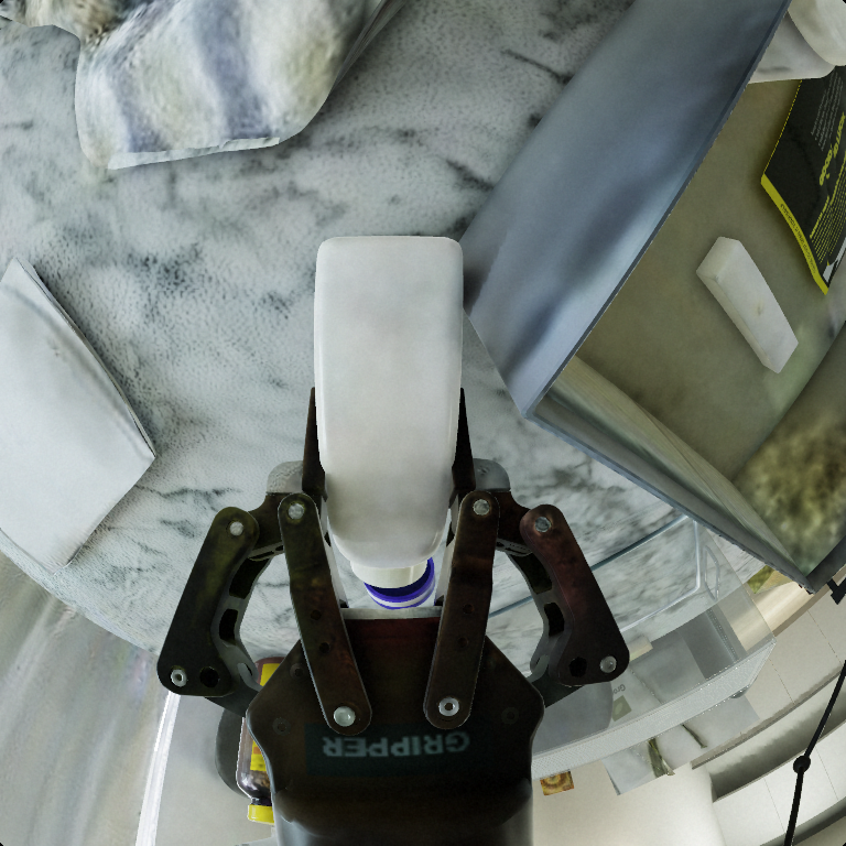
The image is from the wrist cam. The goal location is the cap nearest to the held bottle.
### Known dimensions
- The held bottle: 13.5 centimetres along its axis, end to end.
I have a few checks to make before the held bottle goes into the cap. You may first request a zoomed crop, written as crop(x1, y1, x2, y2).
crop(190, 260, 640, 710)
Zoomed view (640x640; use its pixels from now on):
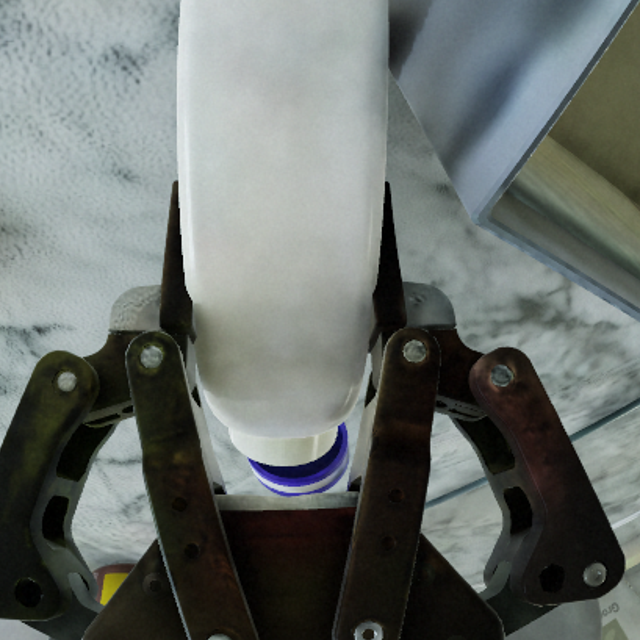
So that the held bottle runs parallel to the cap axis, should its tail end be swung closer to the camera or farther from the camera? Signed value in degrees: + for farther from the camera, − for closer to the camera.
-9.5
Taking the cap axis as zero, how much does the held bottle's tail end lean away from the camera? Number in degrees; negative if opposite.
9.5
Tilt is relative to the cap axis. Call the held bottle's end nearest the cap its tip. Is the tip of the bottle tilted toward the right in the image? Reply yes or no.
no
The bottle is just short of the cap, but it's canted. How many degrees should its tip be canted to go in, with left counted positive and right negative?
-11.3°
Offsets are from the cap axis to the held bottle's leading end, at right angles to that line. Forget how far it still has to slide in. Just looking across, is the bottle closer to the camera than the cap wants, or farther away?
closer
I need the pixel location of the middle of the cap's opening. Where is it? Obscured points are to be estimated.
(295, 438)
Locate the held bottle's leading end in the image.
(282, 427)
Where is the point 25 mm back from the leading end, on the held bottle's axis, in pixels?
(282, 366)
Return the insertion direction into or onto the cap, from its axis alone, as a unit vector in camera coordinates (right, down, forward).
[0.11, 0.80, 0.59]
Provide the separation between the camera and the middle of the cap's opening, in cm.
22.5 cm
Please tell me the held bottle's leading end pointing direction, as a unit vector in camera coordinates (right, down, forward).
[-0.04, 0.91, 0.41]
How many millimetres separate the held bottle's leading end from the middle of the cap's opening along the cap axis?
31 mm
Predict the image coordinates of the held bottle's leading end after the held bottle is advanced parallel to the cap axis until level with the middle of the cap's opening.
(297, 475)
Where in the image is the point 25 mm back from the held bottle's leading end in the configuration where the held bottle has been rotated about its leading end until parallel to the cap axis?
(268, 379)
